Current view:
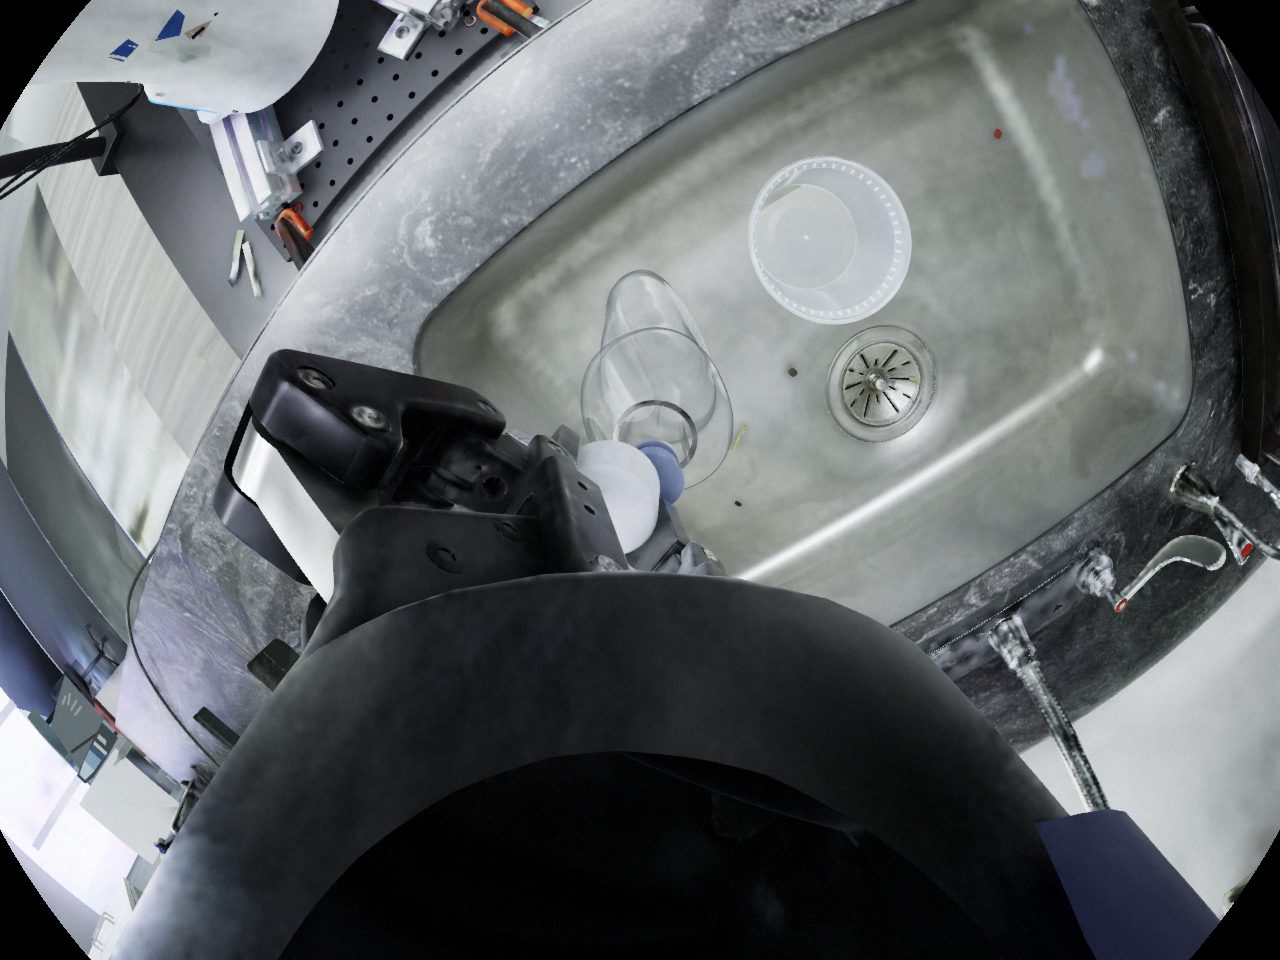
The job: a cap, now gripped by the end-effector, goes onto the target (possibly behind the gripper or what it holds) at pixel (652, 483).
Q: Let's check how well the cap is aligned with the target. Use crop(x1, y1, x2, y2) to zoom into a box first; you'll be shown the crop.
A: crop(470, 380, 720, 630)
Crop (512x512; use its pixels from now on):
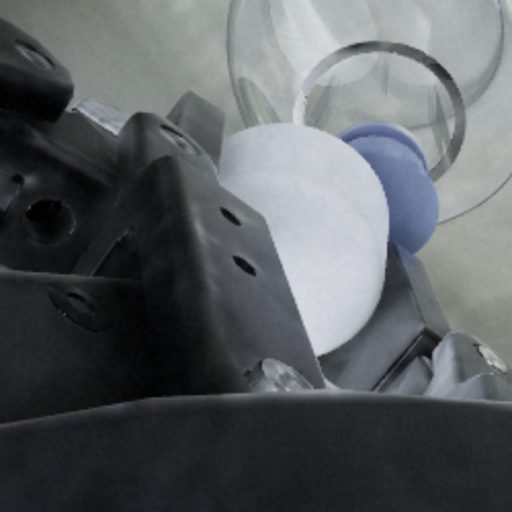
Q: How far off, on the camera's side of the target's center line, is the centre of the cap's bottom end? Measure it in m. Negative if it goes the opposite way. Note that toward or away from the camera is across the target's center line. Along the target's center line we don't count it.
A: -0.003
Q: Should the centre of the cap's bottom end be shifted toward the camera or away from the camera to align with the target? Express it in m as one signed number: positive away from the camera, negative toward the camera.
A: -0.003
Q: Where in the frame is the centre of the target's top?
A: (373, 211)
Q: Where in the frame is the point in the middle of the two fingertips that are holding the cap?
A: (276, 227)
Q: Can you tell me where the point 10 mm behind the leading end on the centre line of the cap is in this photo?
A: (278, 248)
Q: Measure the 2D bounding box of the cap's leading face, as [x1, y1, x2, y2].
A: [185, 122, 388, 303]
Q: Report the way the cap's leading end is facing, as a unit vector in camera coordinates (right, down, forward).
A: [0.06, -0.46, 0.89]
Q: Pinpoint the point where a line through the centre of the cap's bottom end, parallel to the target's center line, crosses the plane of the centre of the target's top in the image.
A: (286, 214)
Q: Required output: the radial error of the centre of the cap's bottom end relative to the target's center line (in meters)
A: 0.014
